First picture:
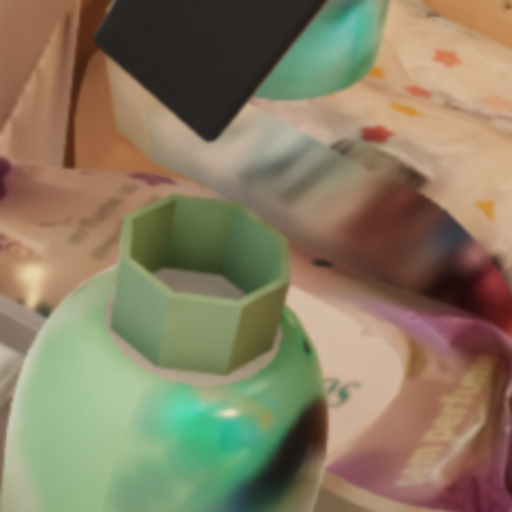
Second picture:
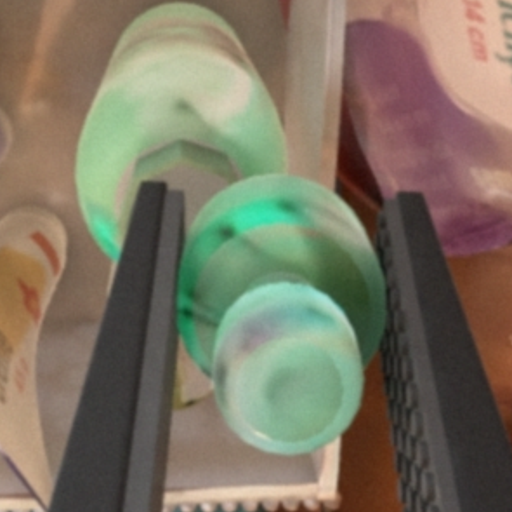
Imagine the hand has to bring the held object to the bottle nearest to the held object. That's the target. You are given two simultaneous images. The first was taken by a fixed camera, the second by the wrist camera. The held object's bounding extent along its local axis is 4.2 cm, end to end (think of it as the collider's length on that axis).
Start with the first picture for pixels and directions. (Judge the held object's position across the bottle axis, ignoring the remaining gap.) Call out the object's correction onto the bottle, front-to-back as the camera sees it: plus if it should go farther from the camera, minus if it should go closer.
-15.6 mm
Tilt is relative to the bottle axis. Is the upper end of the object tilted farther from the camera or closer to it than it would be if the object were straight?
closer
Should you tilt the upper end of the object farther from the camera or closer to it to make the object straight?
farther
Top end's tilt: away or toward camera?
toward
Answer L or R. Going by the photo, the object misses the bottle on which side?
R
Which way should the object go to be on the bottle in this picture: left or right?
left
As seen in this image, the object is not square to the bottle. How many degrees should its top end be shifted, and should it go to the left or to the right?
4 degrees, to the right
